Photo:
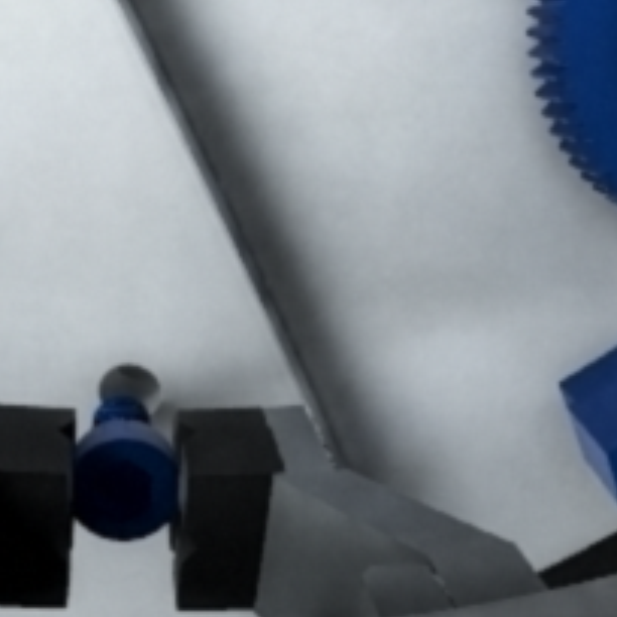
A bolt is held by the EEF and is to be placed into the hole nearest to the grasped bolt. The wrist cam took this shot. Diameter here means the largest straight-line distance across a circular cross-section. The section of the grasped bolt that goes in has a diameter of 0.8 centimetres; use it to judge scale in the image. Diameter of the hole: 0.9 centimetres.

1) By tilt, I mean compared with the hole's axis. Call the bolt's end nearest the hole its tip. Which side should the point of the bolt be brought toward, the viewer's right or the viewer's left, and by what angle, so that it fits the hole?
The viewer's right, 4.7°
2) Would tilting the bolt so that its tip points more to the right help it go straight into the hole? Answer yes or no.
yes
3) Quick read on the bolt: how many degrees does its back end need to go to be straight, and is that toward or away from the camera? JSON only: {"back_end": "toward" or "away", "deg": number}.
{"back_end": "away", "deg": 13.4}
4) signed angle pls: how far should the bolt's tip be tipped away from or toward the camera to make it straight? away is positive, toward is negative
-13.4°
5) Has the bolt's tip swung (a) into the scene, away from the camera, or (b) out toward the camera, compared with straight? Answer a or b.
a
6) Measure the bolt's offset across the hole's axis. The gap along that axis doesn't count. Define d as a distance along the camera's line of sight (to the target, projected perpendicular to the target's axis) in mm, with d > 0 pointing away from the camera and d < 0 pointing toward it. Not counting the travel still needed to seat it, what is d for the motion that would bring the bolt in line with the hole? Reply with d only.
-2.5
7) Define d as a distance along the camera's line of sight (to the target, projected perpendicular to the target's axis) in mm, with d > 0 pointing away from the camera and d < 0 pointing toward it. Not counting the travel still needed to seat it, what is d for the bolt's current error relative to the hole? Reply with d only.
2.5
